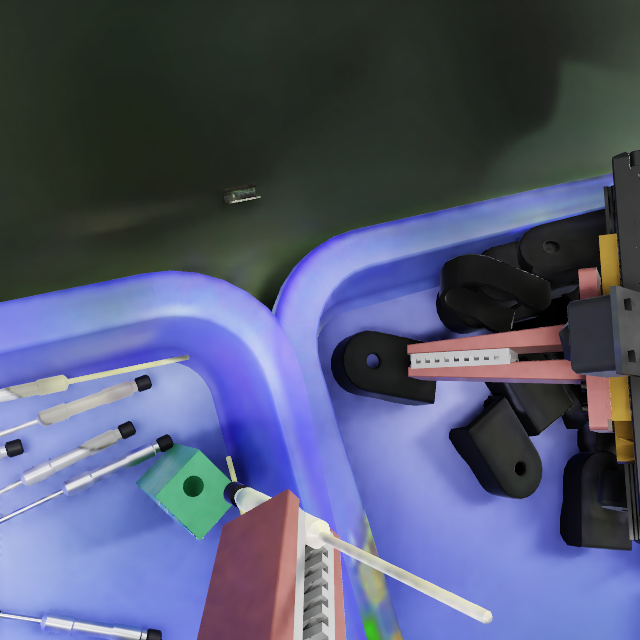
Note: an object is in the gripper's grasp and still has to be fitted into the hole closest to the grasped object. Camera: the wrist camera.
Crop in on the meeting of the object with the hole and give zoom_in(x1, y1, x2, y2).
zoom_in(150, 380, 290, 520)
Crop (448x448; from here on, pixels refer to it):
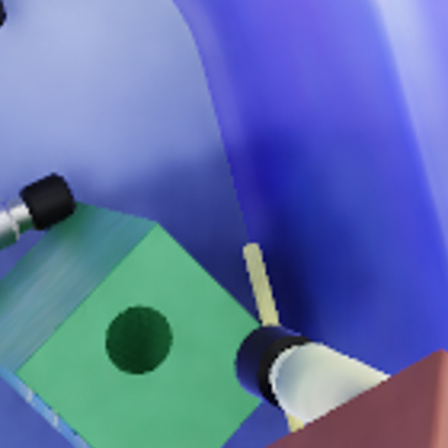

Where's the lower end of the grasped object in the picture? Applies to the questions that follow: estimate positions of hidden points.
(263, 358)

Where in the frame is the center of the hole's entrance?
(139, 340)

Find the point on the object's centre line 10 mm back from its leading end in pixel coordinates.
(319, 386)

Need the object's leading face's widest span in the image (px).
74 px

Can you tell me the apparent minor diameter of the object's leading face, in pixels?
62 px

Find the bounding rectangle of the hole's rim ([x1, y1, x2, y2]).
[105, 305, 171, 374]

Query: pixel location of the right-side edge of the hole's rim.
(172, 338)

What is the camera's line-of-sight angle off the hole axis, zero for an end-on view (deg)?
14 degrees

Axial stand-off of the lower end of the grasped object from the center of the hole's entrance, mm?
Unclear when looking along the axis: probably 38 to 63 mm. A side view would help.

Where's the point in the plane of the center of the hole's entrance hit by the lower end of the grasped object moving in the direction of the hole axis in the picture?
(121, 298)

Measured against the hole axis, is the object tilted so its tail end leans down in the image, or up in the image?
Down

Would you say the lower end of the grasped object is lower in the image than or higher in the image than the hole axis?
Higher

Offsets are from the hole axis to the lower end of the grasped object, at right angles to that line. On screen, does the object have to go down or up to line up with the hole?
Down

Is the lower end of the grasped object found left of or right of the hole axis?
Left

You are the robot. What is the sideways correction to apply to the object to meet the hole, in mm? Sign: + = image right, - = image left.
+1.9 mm

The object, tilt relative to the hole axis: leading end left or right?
Left

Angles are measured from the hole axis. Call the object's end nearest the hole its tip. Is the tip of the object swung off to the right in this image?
No.
